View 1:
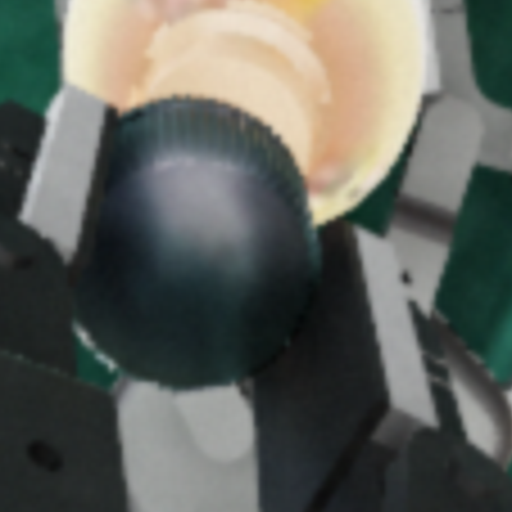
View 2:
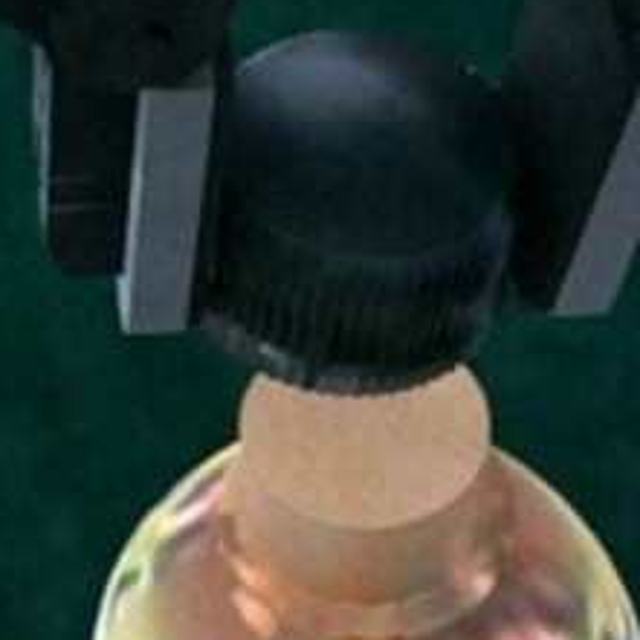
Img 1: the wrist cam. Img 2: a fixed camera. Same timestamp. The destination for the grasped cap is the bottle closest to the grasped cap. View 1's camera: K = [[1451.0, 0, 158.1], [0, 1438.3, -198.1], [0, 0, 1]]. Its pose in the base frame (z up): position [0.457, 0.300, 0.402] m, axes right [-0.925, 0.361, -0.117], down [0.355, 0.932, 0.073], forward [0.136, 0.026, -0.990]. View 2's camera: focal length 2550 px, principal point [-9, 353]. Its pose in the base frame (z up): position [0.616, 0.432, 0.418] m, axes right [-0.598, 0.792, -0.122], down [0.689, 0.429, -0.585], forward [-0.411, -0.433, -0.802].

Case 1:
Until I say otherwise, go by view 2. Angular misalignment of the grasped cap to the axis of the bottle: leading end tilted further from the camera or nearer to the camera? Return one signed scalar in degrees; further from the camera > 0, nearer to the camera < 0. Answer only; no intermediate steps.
-2

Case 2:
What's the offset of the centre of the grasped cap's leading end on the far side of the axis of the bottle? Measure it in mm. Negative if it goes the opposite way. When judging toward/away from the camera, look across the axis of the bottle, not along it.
-1.4

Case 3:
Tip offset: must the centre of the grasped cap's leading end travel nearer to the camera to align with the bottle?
no

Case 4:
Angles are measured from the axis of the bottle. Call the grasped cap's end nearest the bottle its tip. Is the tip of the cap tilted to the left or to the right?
The tip is tilted to the left.
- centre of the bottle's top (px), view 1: [221, 144]
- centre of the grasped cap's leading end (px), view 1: [185, 213]
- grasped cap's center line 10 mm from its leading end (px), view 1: [188, 248]
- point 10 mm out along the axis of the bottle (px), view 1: [215, 167]
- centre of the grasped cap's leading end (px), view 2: [341, 266]
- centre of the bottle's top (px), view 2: [363, 423]
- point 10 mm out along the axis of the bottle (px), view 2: [363, 365]
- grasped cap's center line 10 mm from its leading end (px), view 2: [355, 194]
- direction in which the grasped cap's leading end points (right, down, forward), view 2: [-0.01, 0.61, 0.79]
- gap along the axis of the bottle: 27.4 mm
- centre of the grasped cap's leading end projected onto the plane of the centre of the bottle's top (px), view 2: [344, 435]
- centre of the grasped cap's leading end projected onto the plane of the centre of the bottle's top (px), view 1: [204, 143]

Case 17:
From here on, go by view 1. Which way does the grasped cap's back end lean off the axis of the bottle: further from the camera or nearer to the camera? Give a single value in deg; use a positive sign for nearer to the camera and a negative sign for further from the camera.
-1
